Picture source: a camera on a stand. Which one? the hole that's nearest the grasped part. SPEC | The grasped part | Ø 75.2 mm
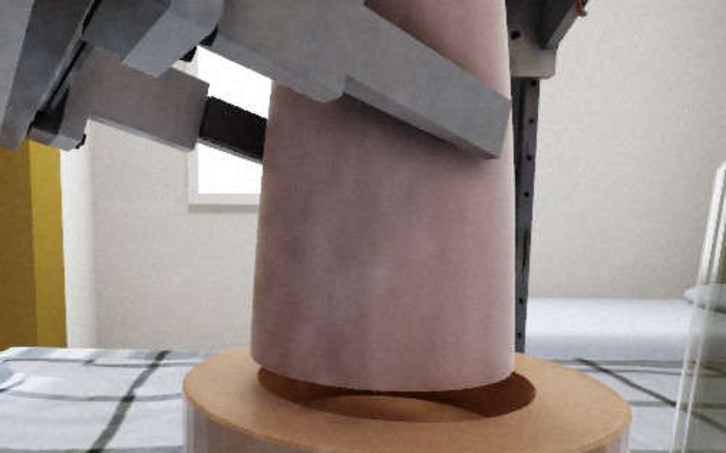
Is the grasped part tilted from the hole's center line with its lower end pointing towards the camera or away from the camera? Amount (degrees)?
1.0° towards
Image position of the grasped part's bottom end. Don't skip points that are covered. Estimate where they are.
[376, 356]
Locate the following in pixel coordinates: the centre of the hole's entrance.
[390, 375]
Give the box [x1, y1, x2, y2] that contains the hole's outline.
[257, 346, 536, 422]
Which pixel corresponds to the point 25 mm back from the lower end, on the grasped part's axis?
[379, 272]
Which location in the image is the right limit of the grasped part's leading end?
[510, 364]
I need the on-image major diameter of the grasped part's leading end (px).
264
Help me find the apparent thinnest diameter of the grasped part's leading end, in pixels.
57
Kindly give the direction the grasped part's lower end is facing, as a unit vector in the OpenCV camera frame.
[-0.02, 1.00, 0.10]
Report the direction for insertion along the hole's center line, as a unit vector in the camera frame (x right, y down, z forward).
[-0.01, 0.99, 0.11]
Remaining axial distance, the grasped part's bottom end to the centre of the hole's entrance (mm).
5.6 mm
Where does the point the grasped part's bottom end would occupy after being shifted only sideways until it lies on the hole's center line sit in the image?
[390, 356]
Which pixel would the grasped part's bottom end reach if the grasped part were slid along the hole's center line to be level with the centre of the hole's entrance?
[376, 375]
